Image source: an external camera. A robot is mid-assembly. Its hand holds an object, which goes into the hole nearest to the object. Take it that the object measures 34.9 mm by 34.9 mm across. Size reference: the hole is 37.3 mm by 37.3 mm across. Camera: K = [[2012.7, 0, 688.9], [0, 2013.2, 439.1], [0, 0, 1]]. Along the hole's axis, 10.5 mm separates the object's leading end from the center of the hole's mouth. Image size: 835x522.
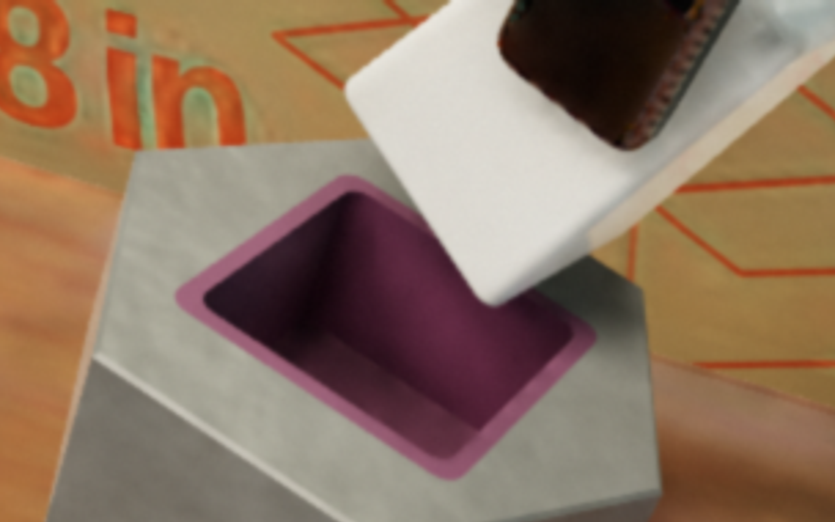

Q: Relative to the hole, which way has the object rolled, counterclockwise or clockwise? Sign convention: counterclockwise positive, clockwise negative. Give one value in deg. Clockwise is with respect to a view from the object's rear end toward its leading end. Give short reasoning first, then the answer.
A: Across its leading end, its midline runs from (415, 56) to (558, 272)
Matched to the hole, that would run from (405, 61) to (567, 265)
So it's rolled about 8° clockwise
So: -8
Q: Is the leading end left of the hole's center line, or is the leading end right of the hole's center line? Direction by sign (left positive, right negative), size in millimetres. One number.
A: -3.4
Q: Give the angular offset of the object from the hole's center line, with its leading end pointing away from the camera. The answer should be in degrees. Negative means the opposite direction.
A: +10
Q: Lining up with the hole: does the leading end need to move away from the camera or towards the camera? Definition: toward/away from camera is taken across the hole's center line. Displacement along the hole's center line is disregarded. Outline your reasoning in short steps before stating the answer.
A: Leading end at (487, 164), hole at (396, 316)
Gap along the axis ≈ 10.5 mm
Pushed straight in, it lands at (462, 223)
Its miss has a component of 111.3 px away from the camera
Scale that way ≈ 4.44 px/mm
Offset = 111.3 / 4.44 = 25.1 mm
So: towards
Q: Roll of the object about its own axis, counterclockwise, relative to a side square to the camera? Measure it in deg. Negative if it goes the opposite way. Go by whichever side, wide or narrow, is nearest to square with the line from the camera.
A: -8
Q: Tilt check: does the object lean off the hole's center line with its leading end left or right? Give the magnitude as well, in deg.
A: left, 22°
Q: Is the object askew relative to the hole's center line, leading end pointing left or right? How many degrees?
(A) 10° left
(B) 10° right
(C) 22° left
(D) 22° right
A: C
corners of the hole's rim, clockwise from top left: (194, 300), (354, 185), (580, 331), (444, 465)
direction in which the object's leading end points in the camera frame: [-0.67, 0.40, 0.63]
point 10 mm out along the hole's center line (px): (420, 258)
